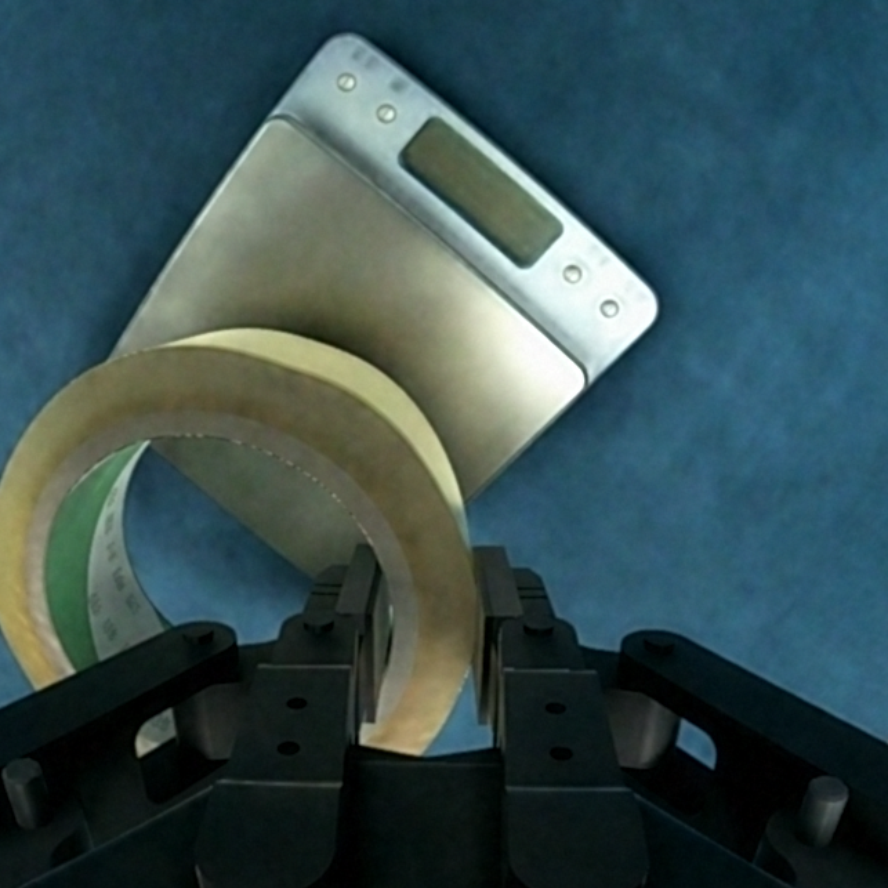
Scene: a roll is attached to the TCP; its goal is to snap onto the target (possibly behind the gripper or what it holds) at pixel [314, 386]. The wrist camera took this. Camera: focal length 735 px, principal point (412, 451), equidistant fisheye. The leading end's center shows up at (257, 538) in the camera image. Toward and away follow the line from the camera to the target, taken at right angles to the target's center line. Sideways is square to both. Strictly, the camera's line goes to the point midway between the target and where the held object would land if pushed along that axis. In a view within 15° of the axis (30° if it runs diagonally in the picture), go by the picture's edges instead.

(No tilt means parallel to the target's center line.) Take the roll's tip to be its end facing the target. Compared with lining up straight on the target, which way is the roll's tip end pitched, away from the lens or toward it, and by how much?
Away from the lens, 14°
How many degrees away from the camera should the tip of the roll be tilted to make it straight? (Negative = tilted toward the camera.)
-14°
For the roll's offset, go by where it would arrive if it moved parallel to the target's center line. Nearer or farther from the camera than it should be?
farther
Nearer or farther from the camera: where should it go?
nearer
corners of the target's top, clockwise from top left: (274, 103), (599, 380), (352, 613), (84, 395)
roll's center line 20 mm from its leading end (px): (238, 567)
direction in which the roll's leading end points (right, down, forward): [0.02, -0.23, 0.97]
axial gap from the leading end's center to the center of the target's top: 17.0 mm
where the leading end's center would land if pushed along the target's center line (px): (278, 506)
